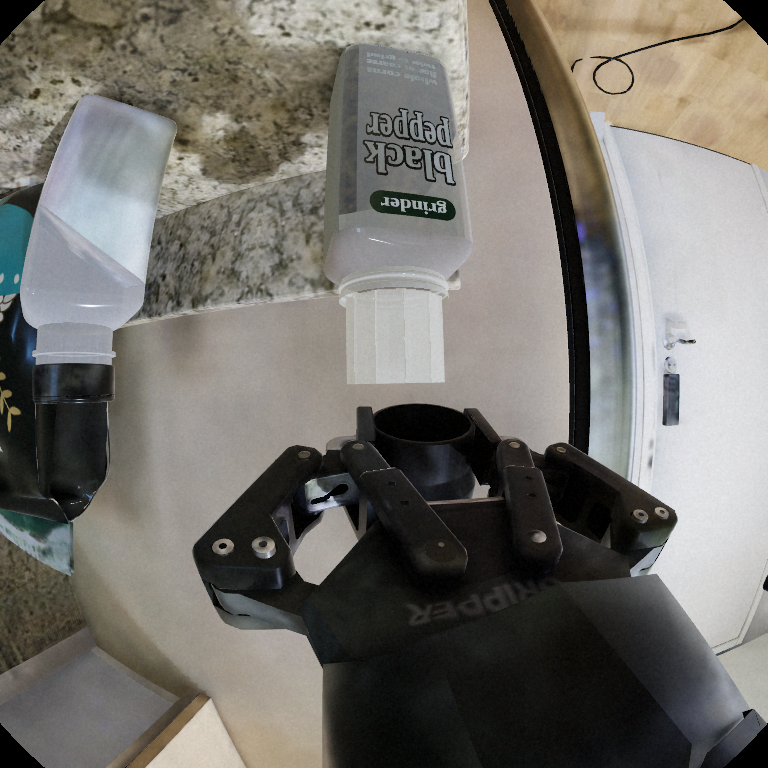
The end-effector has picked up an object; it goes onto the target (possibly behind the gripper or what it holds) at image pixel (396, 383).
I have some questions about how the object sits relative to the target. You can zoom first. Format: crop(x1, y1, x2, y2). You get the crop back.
crop(300, 300, 530, 530)
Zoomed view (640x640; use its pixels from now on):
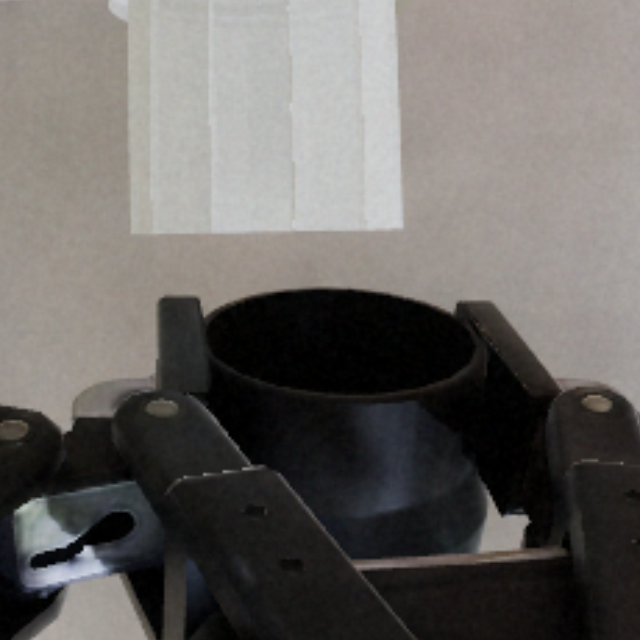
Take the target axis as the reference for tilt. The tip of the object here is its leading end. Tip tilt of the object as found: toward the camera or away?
As found, the tip is tilted 17° toward the camera.
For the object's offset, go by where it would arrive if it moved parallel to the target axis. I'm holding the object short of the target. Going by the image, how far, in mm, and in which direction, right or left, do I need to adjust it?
10.9 mm, left
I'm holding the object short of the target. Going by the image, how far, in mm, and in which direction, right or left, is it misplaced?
10.9 mm, right
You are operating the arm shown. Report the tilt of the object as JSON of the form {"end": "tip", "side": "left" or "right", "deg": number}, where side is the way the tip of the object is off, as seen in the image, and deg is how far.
{"end": "tip", "side": "right", "deg": 3}
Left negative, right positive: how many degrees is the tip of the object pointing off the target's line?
3°
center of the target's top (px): (268, 232)
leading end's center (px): (340, 335)
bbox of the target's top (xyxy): [132, 230, 403, 234]
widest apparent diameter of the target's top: 271 px
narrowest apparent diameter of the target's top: 1 px
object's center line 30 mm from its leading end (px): (330, 496)
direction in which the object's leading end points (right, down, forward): [0.01, -0.96, -0.29]
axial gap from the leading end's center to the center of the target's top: 16.4 mm
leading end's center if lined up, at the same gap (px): (270, 339)
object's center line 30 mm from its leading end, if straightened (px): (340, 517)
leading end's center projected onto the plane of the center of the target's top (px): (339, 231)
